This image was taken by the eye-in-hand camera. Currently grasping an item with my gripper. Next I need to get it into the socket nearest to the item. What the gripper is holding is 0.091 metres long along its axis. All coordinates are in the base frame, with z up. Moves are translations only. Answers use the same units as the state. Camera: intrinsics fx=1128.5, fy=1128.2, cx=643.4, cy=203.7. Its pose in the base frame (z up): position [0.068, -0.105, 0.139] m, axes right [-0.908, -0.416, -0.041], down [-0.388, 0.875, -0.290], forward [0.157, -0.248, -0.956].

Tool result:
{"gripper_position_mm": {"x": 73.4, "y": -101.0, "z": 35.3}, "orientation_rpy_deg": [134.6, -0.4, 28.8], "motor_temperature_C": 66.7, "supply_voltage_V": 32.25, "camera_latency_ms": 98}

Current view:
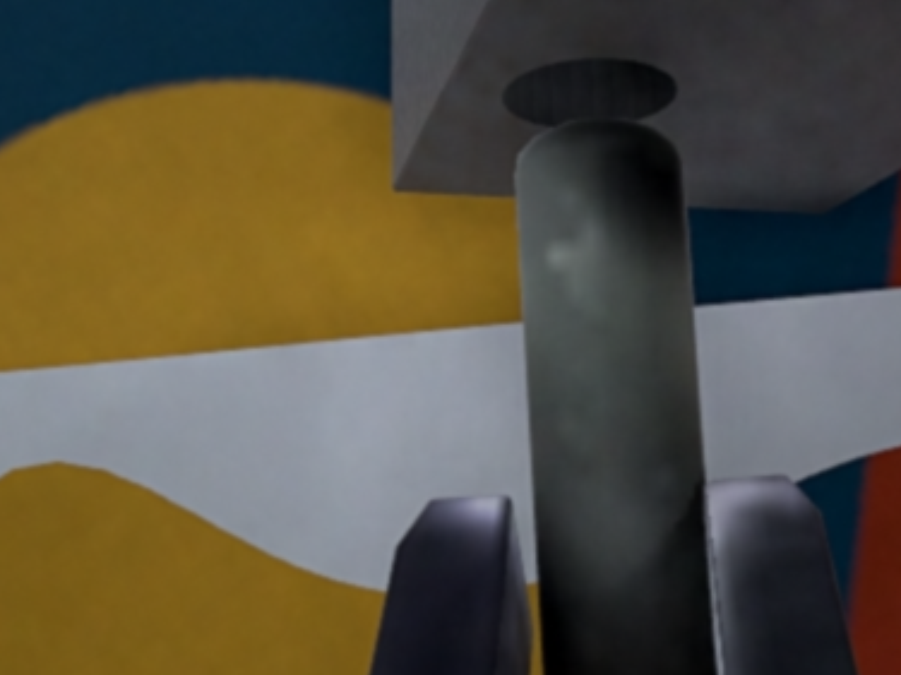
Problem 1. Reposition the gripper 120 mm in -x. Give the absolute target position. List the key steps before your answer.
Now at {"x": 73.4, "y": -101.0, "z": 35.3}
Move by {"x": -120.0, "y": 0.0, "z": 0.0}
x: 73.4 - 120.0 = -46.6
y: -101.0 + 0.0 = -101.0
z: 35.3 + 0.0 = 35.3
Answer: {"x": -46.6, "y": -101.0, "z": 35.3}
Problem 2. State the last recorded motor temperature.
66.7 C
